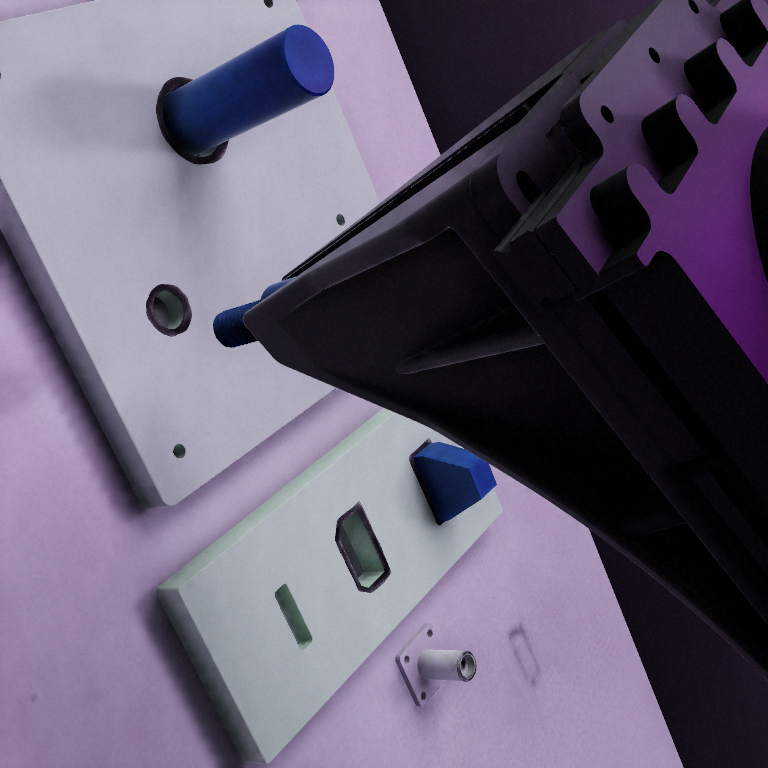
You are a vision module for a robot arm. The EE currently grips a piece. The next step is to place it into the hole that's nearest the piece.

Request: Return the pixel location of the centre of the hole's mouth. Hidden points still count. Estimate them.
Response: (169, 309)

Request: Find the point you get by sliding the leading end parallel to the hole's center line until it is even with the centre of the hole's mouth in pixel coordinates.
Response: (160, 348)

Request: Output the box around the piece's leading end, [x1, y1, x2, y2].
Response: [213, 311, 242, 347]

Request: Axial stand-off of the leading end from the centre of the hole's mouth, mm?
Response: 24 mm

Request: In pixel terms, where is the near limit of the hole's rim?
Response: (154, 314)

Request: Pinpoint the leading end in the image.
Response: (227, 329)

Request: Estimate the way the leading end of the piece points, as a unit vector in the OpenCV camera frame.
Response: [-0.74, 0.15, 0.65]

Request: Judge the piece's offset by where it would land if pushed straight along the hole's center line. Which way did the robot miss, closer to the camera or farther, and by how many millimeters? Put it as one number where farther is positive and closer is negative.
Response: -6 mm

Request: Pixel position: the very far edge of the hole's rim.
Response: (184, 305)
